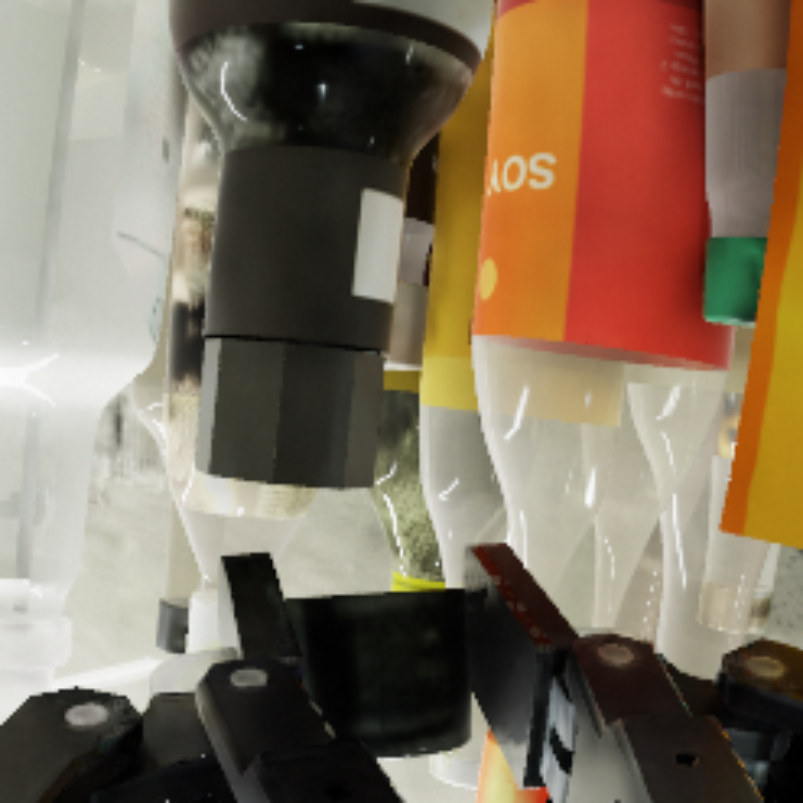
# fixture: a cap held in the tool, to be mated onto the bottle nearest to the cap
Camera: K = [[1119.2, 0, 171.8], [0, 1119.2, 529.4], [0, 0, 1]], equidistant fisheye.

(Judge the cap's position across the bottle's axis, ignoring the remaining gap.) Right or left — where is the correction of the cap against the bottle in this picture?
Left
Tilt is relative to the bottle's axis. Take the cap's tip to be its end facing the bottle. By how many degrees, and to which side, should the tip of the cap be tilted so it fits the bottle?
10° to the right
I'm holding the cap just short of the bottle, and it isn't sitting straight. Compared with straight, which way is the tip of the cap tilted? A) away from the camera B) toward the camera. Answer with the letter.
A
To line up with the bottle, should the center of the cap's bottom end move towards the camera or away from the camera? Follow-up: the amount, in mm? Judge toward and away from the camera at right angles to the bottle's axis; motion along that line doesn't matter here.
Unclear from this view: somewhere between 12.0 mm towards and 12.0 mm away. A closer look or another angle would help.
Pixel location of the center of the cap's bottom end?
(361, 594)
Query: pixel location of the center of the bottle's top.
(282, 477)
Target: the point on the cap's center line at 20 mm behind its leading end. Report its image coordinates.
(368, 721)
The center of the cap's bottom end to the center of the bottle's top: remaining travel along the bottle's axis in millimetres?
16.6 mm
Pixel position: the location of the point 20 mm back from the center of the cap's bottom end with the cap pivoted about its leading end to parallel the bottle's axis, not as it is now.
(346, 716)
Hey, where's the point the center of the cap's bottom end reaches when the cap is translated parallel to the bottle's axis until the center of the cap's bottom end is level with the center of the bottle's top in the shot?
(372, 489)
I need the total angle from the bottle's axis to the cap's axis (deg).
15°
